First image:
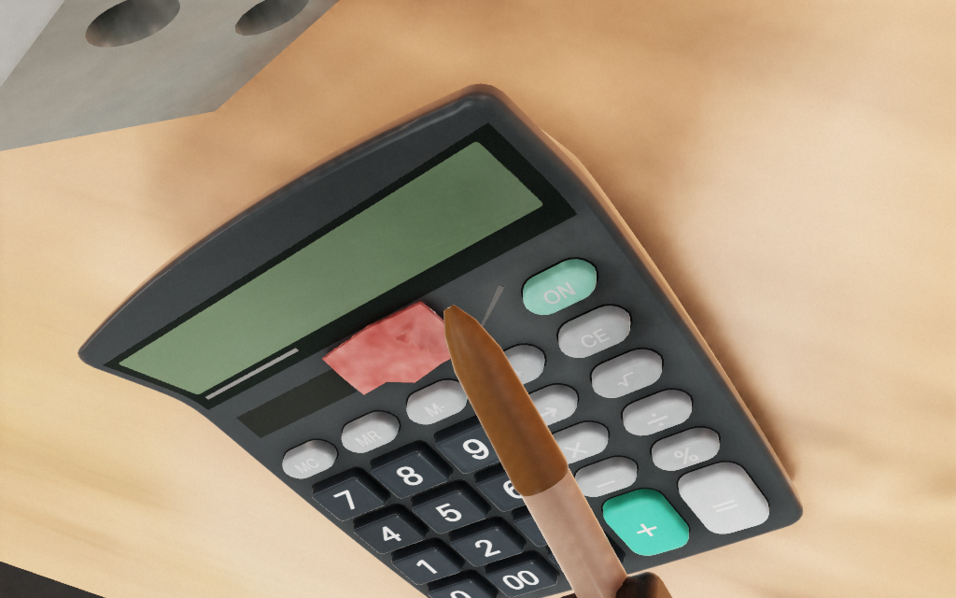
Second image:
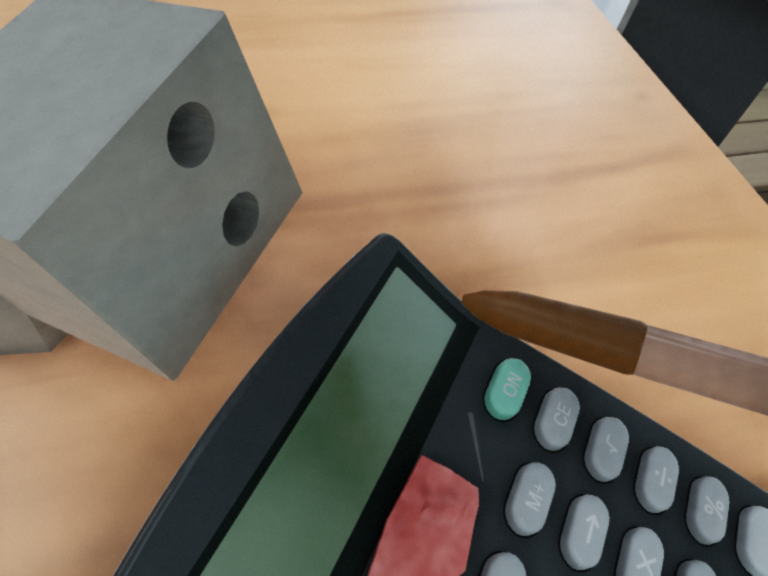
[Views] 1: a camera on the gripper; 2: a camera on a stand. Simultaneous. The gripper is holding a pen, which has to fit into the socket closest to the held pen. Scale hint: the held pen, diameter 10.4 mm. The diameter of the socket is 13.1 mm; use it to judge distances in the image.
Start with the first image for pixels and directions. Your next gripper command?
Move the pen 2.7 mm to the left and 3.7 mm toward the viewer. Then push it straight in.
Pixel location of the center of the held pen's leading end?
[449, 307]
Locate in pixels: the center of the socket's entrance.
[272, 13]
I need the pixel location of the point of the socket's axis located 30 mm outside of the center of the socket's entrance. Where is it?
[363, 182]
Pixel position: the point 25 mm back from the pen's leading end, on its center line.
[518, 434]
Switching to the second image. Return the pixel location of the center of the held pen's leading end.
[463, 298]
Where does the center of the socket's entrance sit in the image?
[241, 219]
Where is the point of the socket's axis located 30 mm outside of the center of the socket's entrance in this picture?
[353, 253]
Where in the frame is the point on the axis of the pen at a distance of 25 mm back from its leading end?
[588, 335]
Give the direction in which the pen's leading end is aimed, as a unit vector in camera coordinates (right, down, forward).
[-0.89, -0.27, 0.37]
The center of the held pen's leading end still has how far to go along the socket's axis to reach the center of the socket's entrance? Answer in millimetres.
54.7 mm
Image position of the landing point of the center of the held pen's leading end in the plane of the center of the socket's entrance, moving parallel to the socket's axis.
[248, 232]
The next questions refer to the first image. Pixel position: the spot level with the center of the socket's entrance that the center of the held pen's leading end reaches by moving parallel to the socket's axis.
[291, 13]
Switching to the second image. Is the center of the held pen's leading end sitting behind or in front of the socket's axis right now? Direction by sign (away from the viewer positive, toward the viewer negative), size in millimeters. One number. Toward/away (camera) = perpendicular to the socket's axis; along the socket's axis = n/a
+3.9
